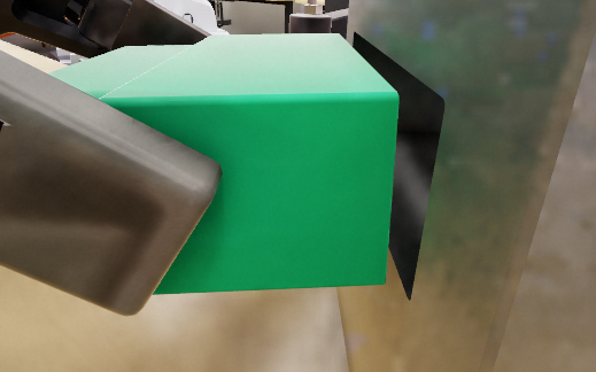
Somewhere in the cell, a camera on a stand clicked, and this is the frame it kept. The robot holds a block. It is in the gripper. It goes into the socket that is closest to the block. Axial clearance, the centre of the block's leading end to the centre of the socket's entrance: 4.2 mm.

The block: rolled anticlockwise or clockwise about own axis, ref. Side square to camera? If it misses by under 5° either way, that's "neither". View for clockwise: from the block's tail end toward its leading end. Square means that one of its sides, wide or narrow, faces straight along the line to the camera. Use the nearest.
clockwise
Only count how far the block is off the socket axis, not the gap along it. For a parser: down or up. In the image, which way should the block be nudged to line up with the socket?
down
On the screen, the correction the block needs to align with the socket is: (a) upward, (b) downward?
(b) downward
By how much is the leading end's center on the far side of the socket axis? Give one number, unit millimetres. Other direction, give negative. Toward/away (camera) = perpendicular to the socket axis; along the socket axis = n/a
-0.1
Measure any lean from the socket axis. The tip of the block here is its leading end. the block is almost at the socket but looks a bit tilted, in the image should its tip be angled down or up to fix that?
its tip should be angled down.
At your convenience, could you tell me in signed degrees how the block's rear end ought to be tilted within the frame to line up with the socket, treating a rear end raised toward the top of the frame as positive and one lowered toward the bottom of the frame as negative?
+3°
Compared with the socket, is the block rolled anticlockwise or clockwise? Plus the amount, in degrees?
anticlockwise, 1°
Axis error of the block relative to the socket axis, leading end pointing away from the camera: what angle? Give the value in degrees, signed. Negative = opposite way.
-2
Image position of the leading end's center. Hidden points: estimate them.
(354, 119)
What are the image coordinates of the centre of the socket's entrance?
(372, 123)
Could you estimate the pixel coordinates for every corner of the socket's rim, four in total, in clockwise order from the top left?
(353, 30), (446, 100), (409, 304), (345, 132)
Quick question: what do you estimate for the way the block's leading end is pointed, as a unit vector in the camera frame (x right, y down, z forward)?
[1.00, -0.02, 0.04]
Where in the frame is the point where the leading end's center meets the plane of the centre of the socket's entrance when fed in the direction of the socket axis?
(373, 119)
